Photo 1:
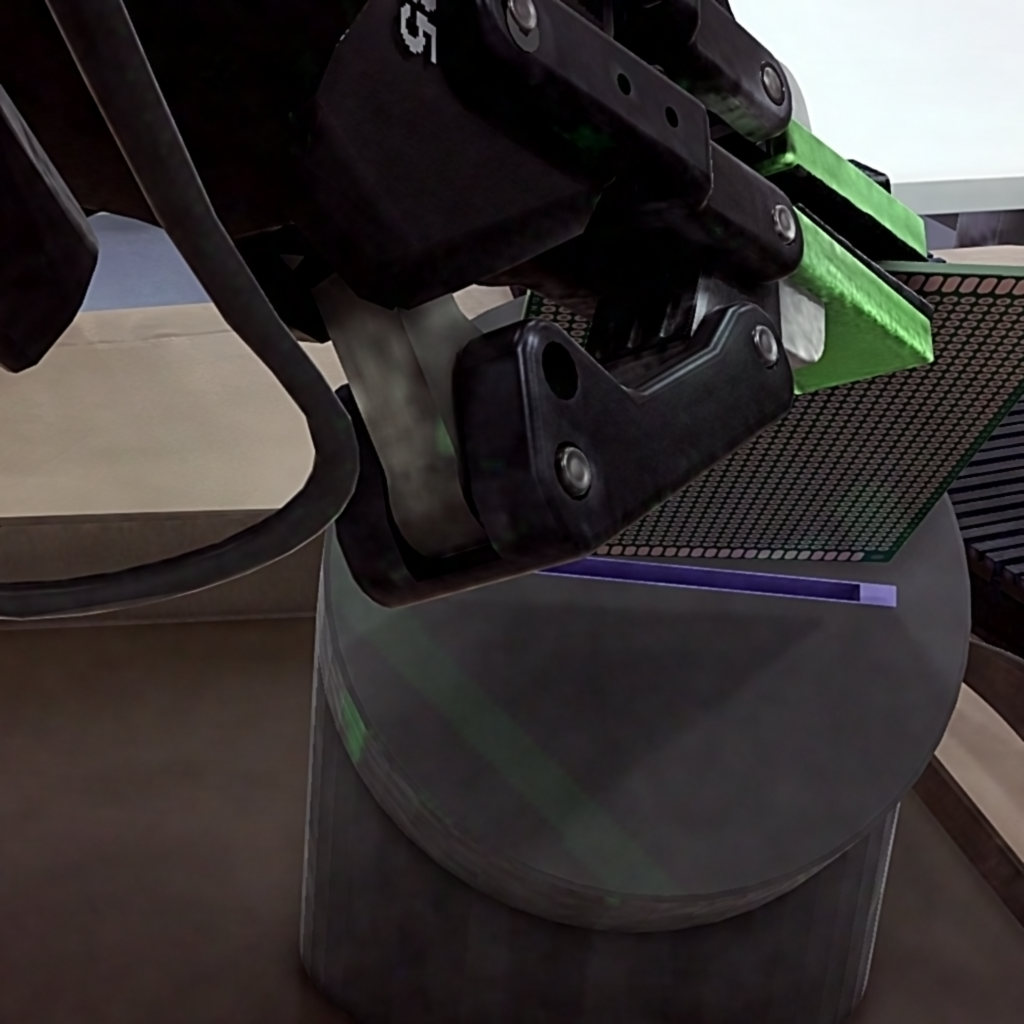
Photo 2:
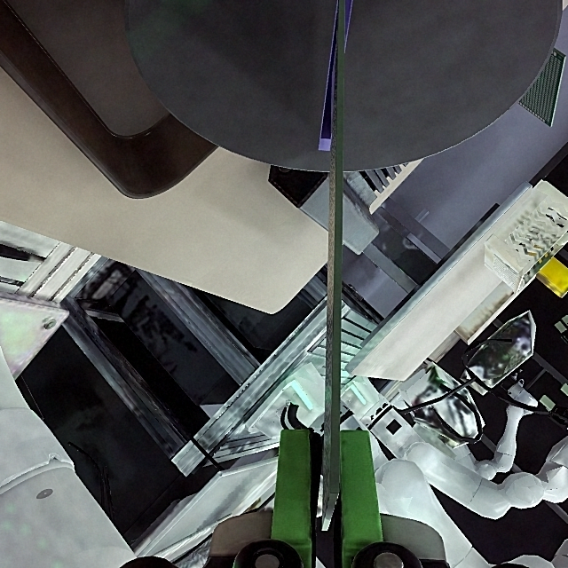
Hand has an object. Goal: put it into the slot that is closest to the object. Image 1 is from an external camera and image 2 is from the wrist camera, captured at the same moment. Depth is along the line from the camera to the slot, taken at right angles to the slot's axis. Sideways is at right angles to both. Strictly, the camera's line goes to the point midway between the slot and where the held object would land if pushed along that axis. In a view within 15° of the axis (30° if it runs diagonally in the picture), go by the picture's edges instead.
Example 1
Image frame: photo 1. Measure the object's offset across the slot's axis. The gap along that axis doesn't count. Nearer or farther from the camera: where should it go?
nearer
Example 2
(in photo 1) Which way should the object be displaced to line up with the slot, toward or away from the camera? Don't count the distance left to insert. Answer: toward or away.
toward
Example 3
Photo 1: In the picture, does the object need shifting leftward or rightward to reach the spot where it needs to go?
It needs shifting leftward.
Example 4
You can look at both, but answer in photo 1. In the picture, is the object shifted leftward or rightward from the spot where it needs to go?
It's shifted rightward.
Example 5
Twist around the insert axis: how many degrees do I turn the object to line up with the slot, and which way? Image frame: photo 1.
4°, clockwise
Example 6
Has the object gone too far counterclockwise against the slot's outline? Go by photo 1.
Yes
